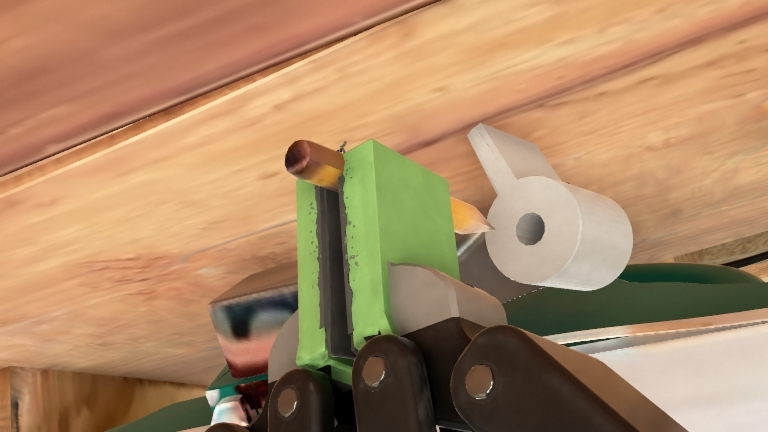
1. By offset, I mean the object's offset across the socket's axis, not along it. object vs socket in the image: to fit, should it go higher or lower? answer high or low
high
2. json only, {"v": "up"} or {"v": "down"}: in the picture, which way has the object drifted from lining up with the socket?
{"v": "down"}
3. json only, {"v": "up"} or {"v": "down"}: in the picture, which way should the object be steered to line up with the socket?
{"v": "up"}
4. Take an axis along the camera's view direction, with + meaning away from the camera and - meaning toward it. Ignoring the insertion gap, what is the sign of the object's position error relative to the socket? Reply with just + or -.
+
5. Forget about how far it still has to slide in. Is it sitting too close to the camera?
No
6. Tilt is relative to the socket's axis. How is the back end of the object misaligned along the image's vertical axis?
Tilted up
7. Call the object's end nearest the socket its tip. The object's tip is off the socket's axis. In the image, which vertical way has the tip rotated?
Down
